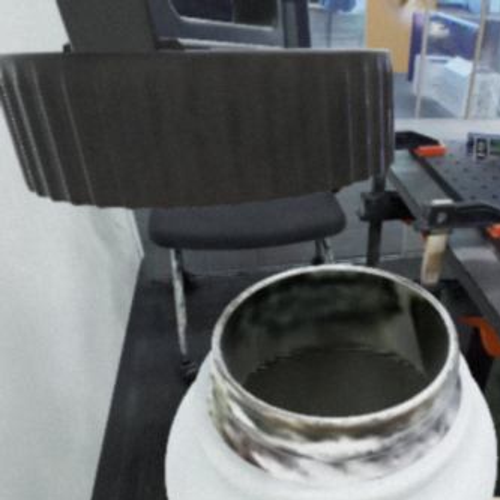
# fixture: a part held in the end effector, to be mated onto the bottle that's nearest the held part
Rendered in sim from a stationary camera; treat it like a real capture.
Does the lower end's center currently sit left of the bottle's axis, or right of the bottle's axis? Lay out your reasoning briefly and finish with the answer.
Lower end at [227, 162], bottle at [337, 327]
Gap along the axis ≈ 36.3 mm
Pushed straight on, it lands at [245, 303]
Its miss has a component of 90.4 px left
Scale that way ≈ 4.17 px/mm
Offset = 90.4 / 4.17 = 21.7 mm
Answer: left
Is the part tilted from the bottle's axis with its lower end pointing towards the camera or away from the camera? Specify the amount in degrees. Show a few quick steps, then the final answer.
If it were straight, the part would be seen about 70° from end-on
It's seen about 80° from end-on
Its top leans 80 - 70 = 10° away from the camera, so its lower end points towards the camera
Answer: towards, 10 deg
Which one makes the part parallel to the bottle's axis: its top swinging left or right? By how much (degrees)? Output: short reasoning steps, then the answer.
Lower end at [227, 162]
20 mm back along its center line: [211, 54]
If it were straight, that would be at [214, 56]
The difference has a component of 5.0 px left
At about 5.66 px/mm, that's 5.0 / 5.66 = 0.9 mm
Its top leans asin(0.9 / 20) = 3° that way, so its lower end points right
Answer: right, 3 deg
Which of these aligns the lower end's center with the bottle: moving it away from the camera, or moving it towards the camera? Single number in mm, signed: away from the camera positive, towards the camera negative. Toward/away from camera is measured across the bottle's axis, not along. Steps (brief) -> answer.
Lower end at [227, 162], bottle at [337, 327]
Gap along the axis ≈ 36.3 mm
Pushed straight on, it lands at [245, 303]
Its miss has a component of 29.9 px away from the camera
Scale that way ≈ 2.51 px/mm
Offset = 29.9 / 2.51 = 11.9 mm
Answer: -11.9
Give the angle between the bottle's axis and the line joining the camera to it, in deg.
51 deg
